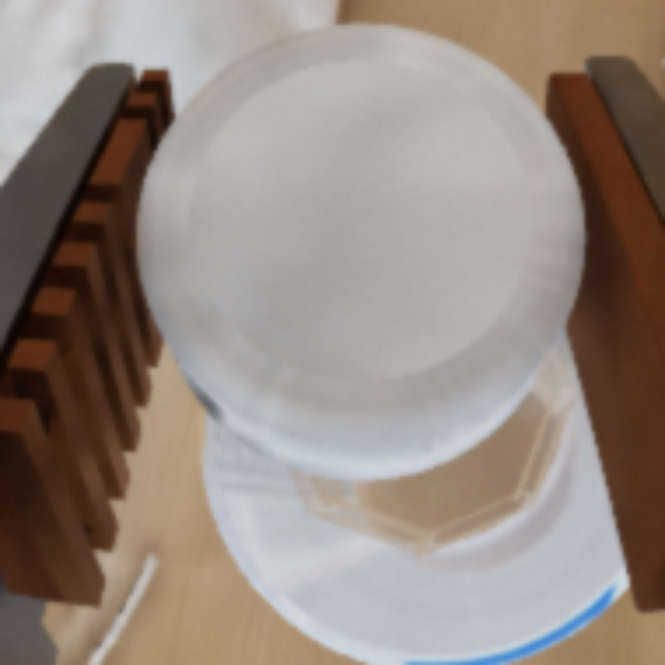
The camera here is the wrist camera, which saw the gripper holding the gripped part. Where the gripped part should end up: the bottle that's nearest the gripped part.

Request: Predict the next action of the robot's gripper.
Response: Tilt the gripped part's rear end 8° to the left, pivoting on its bottom. Shift the gripped part 3.9 mm to the right and 8.9 mm toward the bottom of the picture. Then push it straight on.
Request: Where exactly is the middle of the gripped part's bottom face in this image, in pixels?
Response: (360, 285)
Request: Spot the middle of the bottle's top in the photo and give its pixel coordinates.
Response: (416, 402)
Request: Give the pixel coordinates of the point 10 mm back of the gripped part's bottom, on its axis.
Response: (360, 245)
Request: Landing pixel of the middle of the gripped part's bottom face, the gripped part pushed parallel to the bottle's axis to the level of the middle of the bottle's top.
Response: (366, 296)
